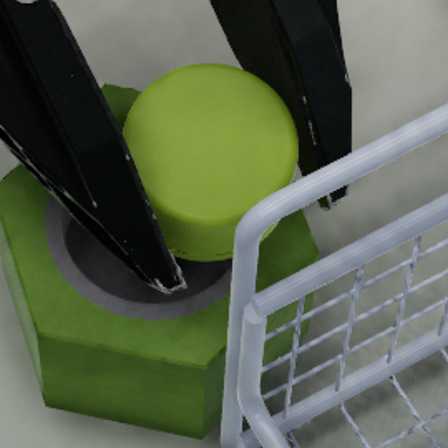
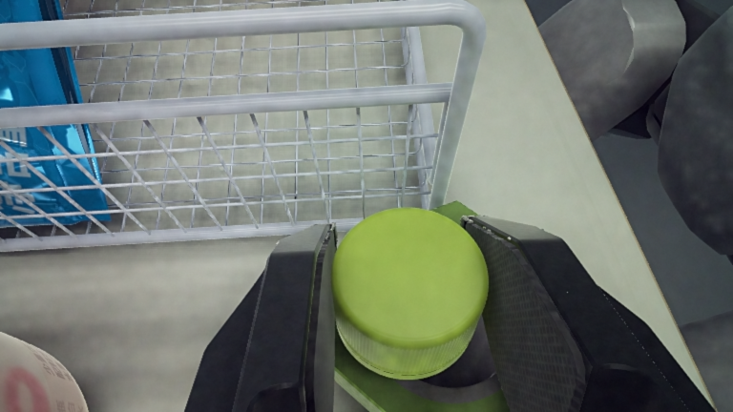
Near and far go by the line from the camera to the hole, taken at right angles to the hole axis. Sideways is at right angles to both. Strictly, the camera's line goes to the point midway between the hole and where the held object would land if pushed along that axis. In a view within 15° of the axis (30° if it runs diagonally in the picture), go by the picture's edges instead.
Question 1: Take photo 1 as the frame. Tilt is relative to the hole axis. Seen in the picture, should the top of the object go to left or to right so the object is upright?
left

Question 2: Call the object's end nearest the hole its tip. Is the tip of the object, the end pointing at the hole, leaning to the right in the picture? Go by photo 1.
No

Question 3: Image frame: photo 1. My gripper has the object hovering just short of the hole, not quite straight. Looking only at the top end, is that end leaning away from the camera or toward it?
Toward the camera.

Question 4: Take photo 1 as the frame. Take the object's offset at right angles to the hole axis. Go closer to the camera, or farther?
Closer.

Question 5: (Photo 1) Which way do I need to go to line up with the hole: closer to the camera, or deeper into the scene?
Closer to the camera.

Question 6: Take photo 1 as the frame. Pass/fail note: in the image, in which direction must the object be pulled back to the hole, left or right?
Left

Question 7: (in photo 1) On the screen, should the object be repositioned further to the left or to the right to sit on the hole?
It should be repositioned further to the left.
